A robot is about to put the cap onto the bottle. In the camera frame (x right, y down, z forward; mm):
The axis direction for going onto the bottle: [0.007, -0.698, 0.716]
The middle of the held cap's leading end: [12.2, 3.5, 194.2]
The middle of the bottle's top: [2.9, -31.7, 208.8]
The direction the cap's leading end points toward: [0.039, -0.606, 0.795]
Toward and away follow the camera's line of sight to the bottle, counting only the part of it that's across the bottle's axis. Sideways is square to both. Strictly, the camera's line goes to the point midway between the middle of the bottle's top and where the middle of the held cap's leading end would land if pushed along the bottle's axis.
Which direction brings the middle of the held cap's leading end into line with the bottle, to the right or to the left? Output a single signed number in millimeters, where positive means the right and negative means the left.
-9
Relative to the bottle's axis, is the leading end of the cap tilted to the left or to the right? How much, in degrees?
1° right
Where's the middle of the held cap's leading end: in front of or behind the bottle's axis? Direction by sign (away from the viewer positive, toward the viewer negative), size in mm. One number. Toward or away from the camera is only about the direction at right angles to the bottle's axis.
15
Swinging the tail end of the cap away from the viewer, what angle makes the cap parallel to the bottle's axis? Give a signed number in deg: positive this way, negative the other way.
7
